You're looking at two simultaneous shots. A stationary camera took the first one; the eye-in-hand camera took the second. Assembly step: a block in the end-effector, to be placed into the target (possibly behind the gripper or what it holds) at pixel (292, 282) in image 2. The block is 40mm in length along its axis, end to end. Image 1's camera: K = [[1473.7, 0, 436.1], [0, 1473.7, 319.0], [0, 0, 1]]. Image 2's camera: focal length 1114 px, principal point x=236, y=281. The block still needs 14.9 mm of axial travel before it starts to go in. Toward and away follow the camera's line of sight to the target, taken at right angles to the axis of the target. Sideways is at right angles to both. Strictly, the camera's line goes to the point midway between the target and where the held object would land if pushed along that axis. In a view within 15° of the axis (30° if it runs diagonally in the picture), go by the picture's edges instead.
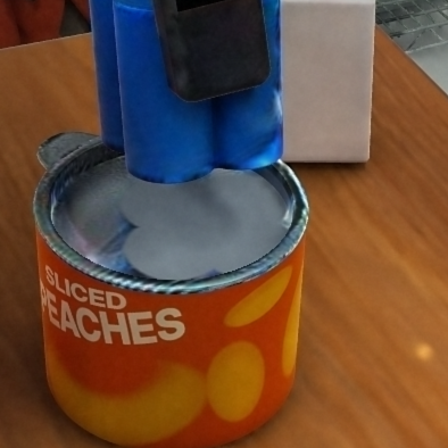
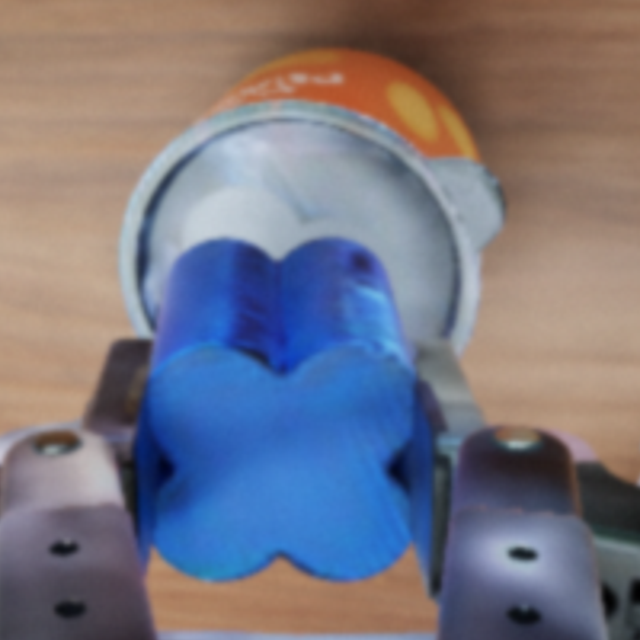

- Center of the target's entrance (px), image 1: x=173, y=200
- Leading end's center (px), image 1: x=192, y=145
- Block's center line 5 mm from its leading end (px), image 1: x=191, y=125
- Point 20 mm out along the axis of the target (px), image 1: x=173, y=131
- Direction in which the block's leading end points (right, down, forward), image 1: [-0.03, 0.86, 0.51]
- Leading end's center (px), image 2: x=276, y=340
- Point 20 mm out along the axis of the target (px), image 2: x=270, y=327
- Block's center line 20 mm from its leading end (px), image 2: x=278, y=398
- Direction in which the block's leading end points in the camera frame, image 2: [0.02, -0.38, 0.92]
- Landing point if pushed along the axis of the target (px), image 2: x=292, y=306
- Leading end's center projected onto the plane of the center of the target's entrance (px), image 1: x=191, y=197

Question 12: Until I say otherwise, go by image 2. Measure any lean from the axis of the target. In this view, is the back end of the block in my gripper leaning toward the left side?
No

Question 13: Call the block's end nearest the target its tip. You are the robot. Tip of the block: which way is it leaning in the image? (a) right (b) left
b

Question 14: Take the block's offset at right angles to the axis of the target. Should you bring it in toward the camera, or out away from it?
In toward the camera

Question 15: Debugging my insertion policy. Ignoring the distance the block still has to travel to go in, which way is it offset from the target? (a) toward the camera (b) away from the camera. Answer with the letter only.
b

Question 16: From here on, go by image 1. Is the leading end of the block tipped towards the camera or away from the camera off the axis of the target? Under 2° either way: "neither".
Towards

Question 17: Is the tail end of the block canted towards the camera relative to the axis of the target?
No

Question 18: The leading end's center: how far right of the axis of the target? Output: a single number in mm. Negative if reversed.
+4.3

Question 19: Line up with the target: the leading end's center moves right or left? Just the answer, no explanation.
Left
